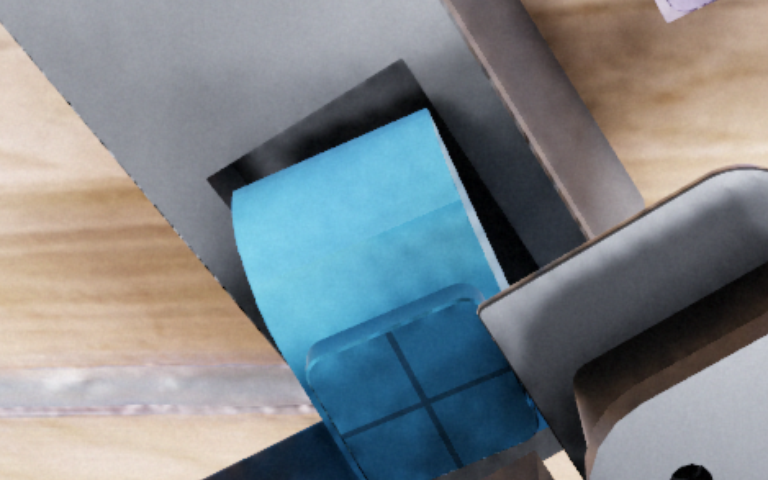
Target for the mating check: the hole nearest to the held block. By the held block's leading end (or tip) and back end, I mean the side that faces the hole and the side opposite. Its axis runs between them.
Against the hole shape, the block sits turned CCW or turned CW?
CW

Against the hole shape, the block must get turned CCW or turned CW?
CCW

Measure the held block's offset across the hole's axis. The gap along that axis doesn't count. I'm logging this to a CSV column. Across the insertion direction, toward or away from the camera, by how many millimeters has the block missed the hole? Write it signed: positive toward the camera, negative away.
-3.0

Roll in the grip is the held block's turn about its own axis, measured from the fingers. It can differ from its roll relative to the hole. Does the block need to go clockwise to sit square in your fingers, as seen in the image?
No

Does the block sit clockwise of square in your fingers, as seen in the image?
Yes

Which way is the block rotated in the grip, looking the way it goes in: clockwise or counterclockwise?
clockwise
